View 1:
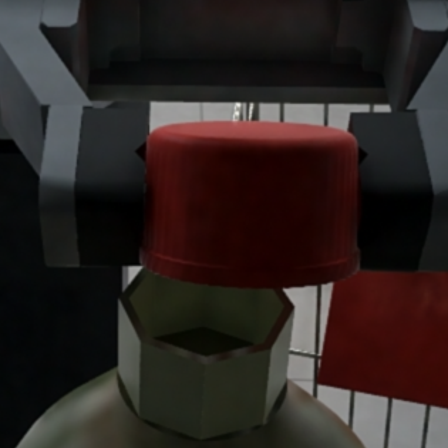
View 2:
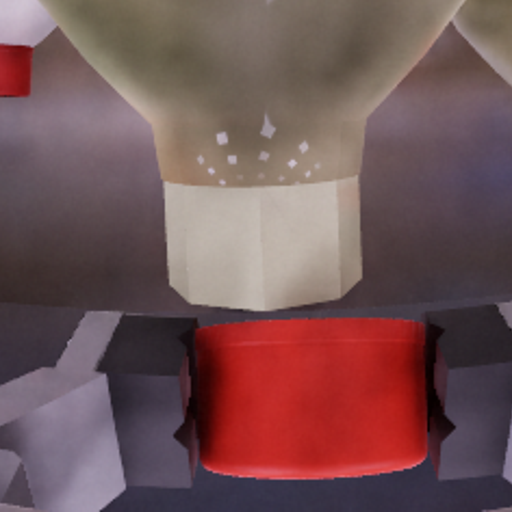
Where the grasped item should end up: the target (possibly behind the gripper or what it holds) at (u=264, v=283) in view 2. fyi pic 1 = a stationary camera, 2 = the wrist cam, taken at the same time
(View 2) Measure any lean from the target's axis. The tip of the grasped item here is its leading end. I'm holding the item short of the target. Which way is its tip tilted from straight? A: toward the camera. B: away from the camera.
B

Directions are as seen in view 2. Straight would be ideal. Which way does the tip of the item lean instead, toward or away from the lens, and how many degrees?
Away from the lens, 25.6°

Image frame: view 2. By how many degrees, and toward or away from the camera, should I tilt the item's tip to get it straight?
25.6 degrees, toward the camera.

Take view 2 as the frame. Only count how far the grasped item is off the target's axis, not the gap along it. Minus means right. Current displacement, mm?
-5.8 mm
